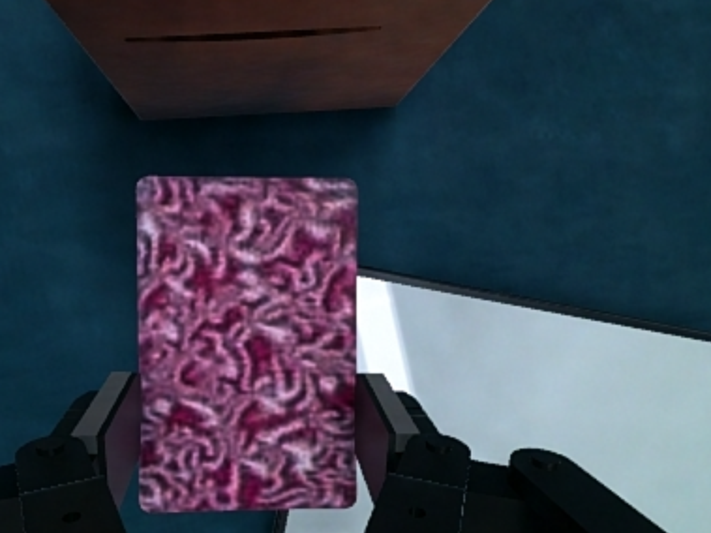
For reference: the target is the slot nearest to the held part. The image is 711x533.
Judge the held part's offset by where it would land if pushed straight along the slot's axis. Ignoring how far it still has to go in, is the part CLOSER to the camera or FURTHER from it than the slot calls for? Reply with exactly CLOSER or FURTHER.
FURTHER
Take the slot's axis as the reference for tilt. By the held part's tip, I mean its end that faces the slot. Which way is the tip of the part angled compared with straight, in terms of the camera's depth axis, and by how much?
Away from the camera, 4°
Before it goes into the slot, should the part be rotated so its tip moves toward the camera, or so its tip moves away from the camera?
It should be rotated so its tip moves toward the camera.
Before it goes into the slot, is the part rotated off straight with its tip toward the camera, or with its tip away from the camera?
It's rotated with its tip away from the camera.
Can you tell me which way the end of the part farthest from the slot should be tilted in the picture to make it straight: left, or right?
Right
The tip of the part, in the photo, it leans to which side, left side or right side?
right
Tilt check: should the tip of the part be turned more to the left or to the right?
left
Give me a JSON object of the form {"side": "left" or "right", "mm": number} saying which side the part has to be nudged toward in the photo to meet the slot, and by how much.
{"side": "right", "mm": 4.1}
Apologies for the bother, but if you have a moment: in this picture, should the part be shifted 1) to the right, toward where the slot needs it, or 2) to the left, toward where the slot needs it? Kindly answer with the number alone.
1
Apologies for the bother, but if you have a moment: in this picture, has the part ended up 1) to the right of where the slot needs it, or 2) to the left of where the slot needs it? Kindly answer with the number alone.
2
